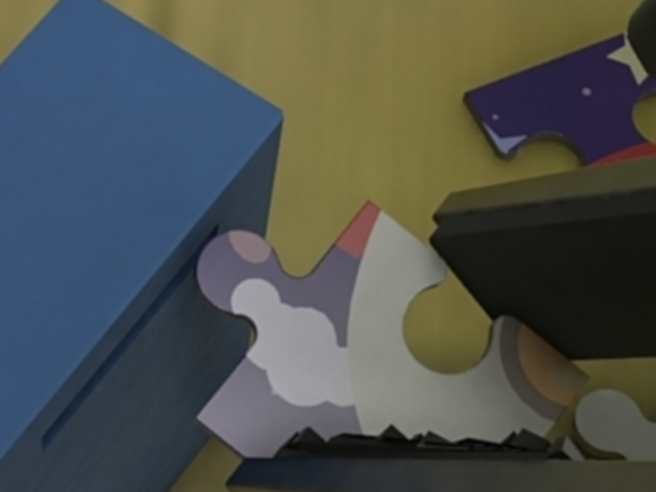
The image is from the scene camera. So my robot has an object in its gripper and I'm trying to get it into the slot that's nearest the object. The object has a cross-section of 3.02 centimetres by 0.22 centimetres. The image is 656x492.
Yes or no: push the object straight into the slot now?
No. Swing the object's back end 6° up in the image and 12° toward the camera, pivoting on its leading end. Roll it 13° clockwise, as seen from its back end. Move the object 1.19 cm down in the image. Then slide it straight in.

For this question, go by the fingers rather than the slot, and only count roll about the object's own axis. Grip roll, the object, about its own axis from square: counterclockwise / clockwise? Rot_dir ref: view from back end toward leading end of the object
Counterclockwise

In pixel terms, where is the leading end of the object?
(203, 247)

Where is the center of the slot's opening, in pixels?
(132, 335)

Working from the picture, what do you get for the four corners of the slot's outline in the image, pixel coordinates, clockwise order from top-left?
(218, 221), (216, 239), (41, 452), (41, 437)

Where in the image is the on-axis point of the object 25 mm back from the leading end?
(388, 394)

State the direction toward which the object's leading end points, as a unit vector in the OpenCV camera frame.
[-0.78, -0.62, 0.02]

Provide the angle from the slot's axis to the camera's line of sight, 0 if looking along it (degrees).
75°

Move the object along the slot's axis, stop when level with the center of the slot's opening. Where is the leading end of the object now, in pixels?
(193, 240)

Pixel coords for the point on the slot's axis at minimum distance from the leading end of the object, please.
(142, 341)

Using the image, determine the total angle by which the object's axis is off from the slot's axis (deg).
14°
